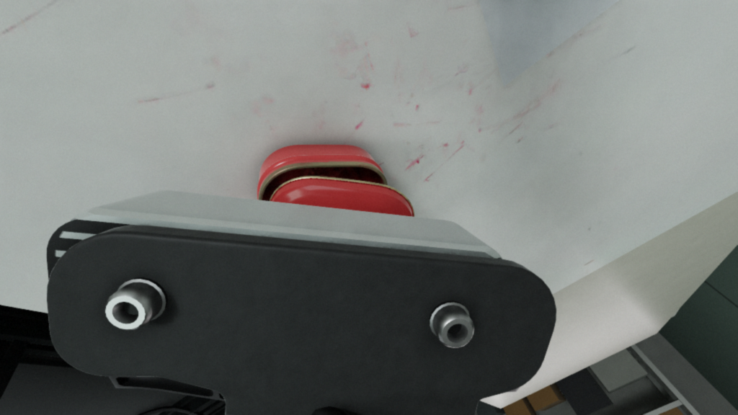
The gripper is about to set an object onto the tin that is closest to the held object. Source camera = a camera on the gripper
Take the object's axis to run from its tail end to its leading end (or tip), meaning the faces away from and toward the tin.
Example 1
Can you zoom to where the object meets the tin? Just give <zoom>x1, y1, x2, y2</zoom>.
<zoom>160, 60, 440, 340</zoom>
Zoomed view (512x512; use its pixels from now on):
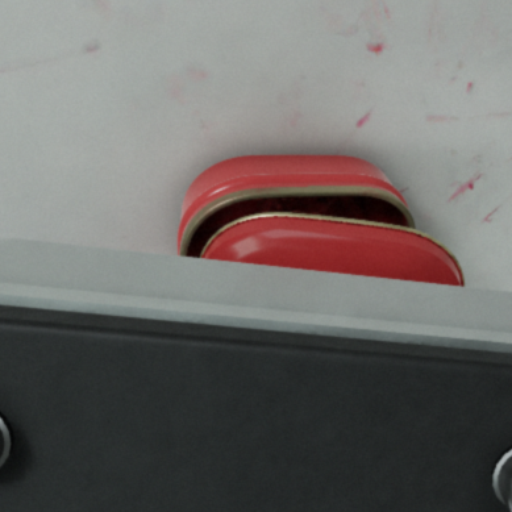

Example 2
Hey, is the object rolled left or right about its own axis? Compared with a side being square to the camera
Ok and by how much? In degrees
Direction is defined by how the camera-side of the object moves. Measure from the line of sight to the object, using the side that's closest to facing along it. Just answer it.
right, 2 degrees

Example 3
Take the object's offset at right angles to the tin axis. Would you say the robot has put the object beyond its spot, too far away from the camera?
Yes

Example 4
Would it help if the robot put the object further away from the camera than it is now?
No

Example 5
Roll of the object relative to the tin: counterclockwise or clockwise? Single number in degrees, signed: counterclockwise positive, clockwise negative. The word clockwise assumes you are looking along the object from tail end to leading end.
0

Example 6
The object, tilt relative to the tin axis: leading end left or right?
right

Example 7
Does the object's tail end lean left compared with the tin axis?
yes

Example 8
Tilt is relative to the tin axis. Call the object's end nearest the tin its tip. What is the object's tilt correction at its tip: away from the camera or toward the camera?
The tip needs 6° toward the camera.
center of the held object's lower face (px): (322, 368)
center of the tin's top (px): (297, 333)
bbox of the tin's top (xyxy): [180, 190, 416, 432]
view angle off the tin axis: 50 degrees
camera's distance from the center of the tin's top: 21.7 cm
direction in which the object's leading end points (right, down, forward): [-0.03, -0.63, 0.78]
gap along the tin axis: 18.9 mm
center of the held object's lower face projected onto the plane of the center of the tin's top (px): (312, 331)
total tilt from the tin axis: 16 degrees
